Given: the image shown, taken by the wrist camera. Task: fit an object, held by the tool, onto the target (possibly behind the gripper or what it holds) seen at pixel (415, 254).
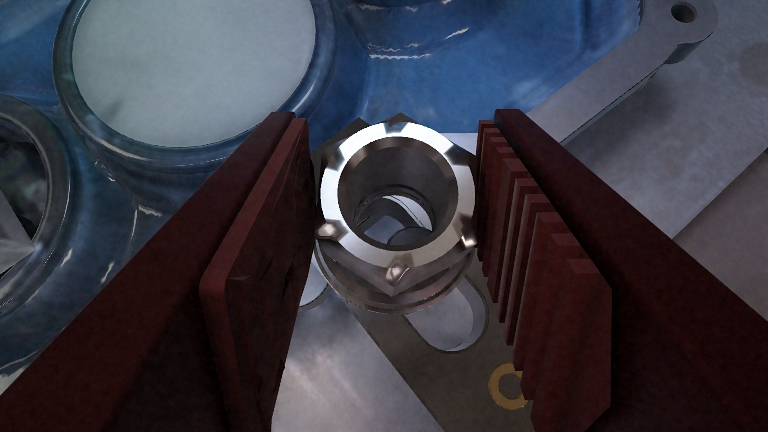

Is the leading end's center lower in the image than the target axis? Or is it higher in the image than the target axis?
higher

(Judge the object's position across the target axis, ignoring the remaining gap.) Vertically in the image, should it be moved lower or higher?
Lower

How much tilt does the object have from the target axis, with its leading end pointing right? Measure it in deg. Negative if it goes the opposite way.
-1

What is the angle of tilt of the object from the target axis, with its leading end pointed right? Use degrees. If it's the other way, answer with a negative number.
-1
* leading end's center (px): (393, 231)
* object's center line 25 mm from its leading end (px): (397, 191)
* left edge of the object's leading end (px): (312, 231)
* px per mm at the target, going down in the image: 4.4
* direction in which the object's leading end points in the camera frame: [0.00, 0.27, 0.96]

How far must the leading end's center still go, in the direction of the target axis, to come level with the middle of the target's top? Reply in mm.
Unclear when looking along the axis: probably 9 to 20 mm. A look from the side would settle it.
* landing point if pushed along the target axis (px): (393, 245)
